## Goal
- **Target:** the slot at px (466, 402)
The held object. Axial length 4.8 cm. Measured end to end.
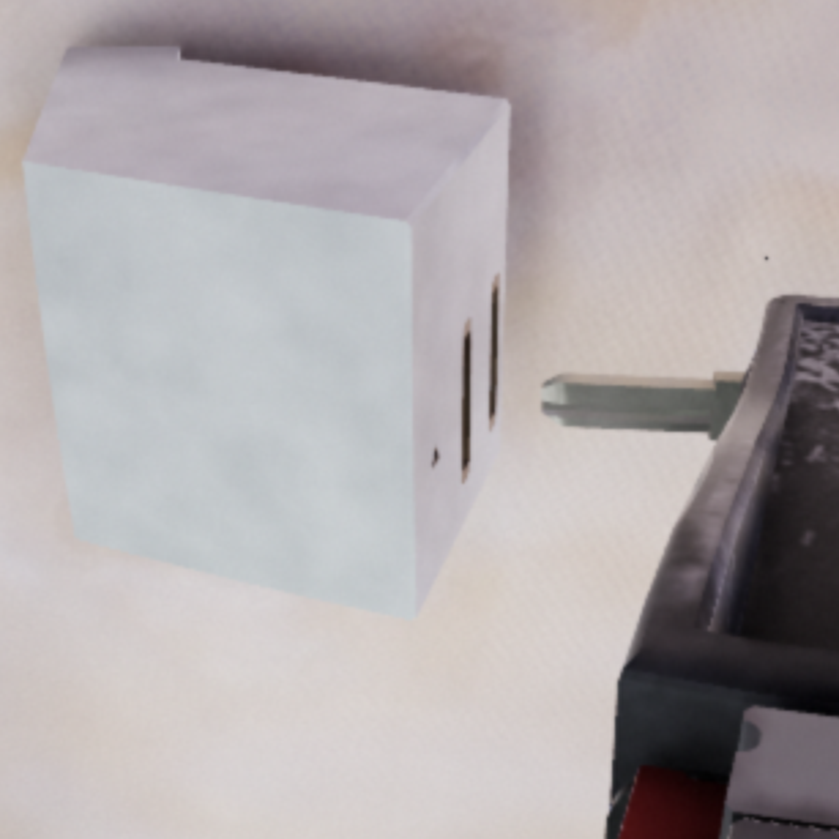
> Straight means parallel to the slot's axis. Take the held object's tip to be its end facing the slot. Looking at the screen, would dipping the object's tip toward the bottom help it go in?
No
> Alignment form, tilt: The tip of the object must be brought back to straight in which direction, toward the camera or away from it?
The tip must be brought back 9° away from the camera.
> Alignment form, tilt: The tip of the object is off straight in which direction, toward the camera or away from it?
The tip is off straight by 9° toward the camera.
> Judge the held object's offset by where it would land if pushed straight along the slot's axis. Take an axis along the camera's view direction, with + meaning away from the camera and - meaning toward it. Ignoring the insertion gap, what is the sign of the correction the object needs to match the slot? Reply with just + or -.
+
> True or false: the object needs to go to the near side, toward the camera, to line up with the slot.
False
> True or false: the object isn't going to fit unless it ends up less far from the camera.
False
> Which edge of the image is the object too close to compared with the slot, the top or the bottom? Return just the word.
top
